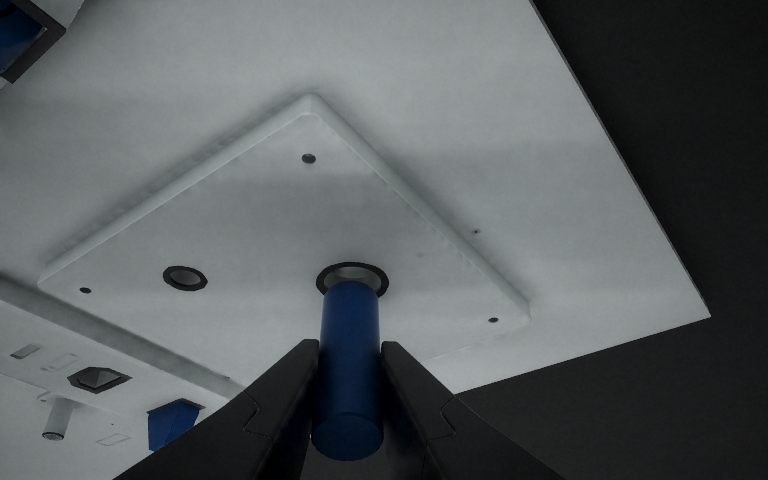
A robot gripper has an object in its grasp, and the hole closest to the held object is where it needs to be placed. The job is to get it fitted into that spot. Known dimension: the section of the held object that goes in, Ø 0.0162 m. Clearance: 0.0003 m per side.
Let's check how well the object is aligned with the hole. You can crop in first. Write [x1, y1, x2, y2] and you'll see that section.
[170, 140, 510, 480]
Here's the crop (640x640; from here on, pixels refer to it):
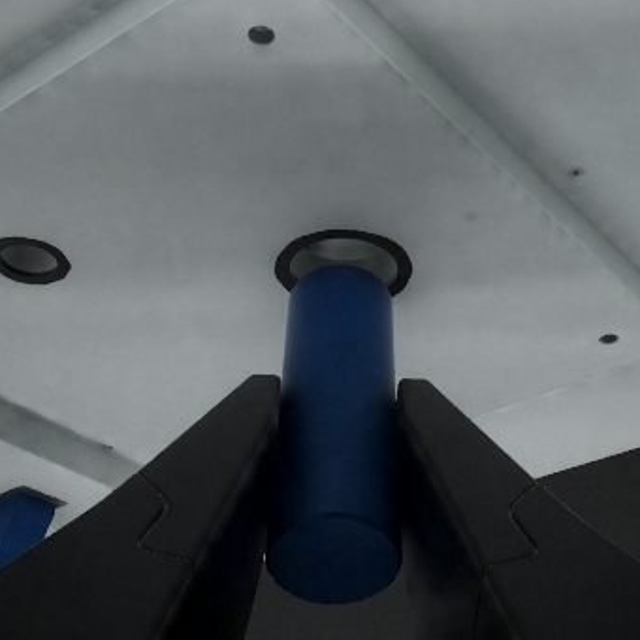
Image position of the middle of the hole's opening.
(343, 270)
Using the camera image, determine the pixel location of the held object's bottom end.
(340, 304)
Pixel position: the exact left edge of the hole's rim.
(289, 268)
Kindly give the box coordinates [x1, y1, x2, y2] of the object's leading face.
[288, 262, 392, 344]
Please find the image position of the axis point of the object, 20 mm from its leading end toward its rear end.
(338, 392)
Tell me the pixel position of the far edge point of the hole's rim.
(342, 299)
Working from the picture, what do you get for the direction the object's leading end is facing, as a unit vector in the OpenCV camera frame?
[-0.03, -0.53, 0.85]
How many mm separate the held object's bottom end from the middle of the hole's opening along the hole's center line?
6.4 mm
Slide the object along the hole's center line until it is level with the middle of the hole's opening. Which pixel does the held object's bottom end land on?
(341, 270)
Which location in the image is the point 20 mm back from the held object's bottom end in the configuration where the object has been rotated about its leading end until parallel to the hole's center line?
(336, 421)
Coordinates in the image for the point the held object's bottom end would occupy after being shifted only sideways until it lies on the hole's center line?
(342, 304)
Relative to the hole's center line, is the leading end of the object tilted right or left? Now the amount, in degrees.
0°
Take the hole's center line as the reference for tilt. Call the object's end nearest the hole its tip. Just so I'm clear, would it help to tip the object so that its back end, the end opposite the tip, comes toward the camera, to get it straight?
No
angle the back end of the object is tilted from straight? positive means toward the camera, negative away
+20°
